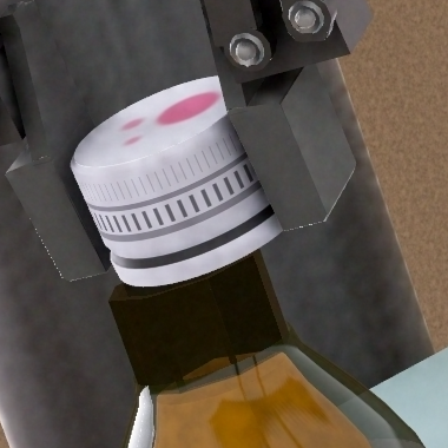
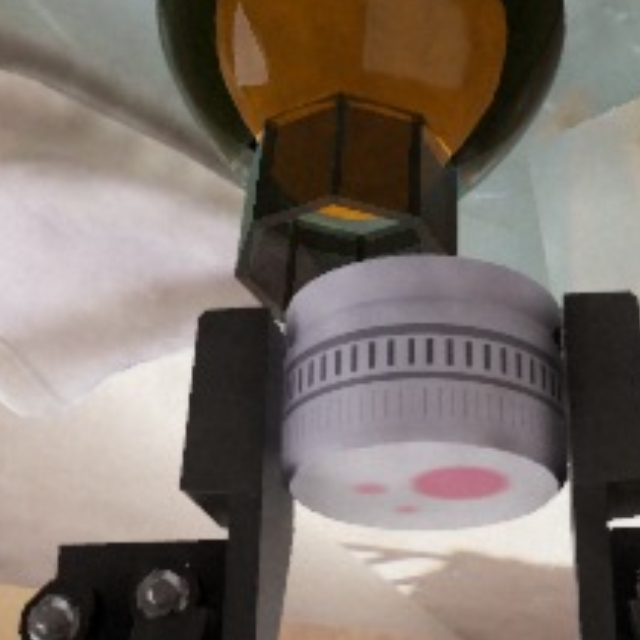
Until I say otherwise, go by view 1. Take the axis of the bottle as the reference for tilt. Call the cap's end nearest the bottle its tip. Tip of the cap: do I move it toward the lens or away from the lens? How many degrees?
Toward the lens, 9°

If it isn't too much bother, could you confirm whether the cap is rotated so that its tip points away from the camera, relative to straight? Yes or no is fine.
Yes

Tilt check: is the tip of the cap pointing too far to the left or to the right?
right

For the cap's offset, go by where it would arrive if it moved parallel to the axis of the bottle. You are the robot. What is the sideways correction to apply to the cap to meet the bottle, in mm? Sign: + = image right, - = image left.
-6 mm

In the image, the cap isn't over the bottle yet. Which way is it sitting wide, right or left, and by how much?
Right, 6 mm

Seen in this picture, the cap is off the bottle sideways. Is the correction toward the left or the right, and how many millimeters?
Toward the left, 6 mm

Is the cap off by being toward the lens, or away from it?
Toward the lens, 7 mm.

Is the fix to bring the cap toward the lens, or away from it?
Away from the lens, 7 mm.

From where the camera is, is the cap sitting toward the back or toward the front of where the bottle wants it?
front
